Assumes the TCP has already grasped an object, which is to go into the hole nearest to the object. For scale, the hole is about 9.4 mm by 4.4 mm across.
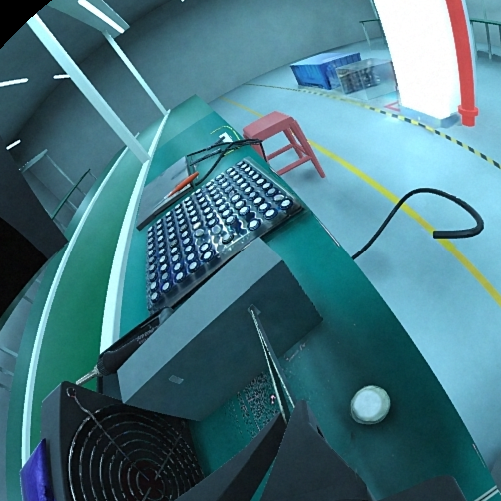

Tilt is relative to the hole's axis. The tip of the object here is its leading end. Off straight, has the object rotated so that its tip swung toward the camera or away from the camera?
Toward the camera
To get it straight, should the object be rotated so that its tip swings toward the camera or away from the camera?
Away from the camera
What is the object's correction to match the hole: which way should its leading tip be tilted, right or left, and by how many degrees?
Left, 13.3 degrees
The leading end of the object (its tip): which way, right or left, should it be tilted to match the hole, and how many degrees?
Left, 13.3°
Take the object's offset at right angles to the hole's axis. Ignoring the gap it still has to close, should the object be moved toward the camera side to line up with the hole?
No
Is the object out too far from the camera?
No
